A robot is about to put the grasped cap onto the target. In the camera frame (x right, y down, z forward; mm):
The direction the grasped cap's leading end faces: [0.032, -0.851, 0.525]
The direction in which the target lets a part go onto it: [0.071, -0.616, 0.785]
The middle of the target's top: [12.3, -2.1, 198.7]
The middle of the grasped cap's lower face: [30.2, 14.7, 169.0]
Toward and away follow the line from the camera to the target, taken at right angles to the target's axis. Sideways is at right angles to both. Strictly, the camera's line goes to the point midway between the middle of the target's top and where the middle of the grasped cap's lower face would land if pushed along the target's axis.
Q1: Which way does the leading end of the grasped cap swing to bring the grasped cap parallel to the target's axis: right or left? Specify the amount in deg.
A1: 0°

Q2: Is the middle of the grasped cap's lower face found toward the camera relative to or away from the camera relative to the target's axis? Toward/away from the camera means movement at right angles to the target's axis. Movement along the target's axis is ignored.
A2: toward

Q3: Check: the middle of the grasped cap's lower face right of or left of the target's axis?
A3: right

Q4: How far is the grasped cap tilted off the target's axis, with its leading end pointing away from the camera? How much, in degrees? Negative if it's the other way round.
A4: -20
